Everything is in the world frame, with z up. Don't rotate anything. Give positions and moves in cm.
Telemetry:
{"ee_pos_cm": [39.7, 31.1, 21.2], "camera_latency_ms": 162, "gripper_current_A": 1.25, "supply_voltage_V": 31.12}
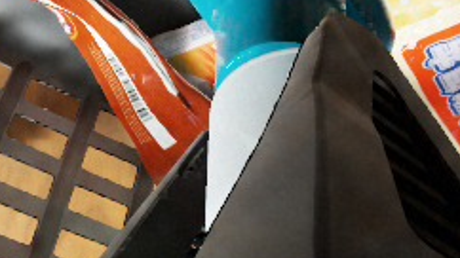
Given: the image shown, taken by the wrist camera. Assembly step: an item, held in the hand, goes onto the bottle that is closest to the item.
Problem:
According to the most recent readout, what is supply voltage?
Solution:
31.12 V

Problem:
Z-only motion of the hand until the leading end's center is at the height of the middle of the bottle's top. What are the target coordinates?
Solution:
[39.7, 31.1, 20.8]
